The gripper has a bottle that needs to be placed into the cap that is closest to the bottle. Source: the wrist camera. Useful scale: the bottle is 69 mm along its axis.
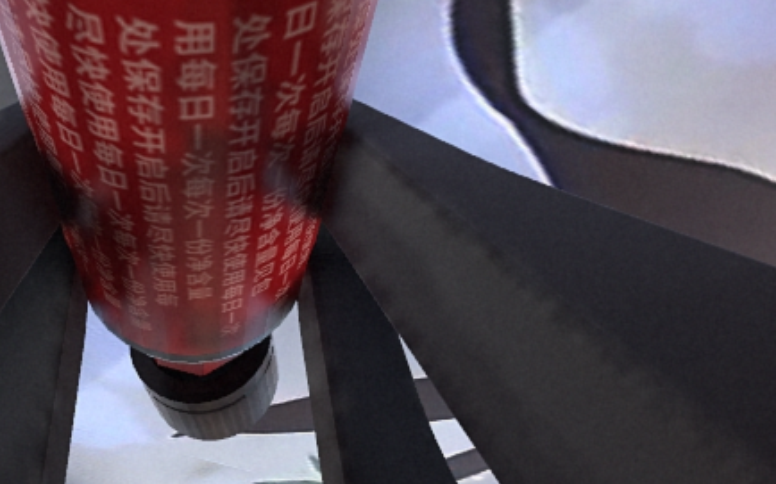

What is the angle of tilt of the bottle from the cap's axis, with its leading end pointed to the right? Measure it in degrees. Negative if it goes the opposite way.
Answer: -7
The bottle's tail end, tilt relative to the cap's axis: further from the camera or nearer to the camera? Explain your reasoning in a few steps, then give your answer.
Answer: Leading end at (195,318)
50 mm back along its center line: (189,39)
If it were straight, that would be at (90,3)
The difference has a component of 53.0 px nearer to the camera
At about 7.76 px/mm, that's 53.0 / 7.76 = 6.8 mm
Its tail end leans asin(6.8 / 50) = 8° that way, so its leading end points further from the camera
Answer: Nearer
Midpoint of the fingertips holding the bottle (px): (192,136)
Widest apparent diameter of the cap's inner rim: 112 px
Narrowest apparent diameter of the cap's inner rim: 98 px
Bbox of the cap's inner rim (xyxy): [144, 280, 252, 381]
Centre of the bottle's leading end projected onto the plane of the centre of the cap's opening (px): (199,330)
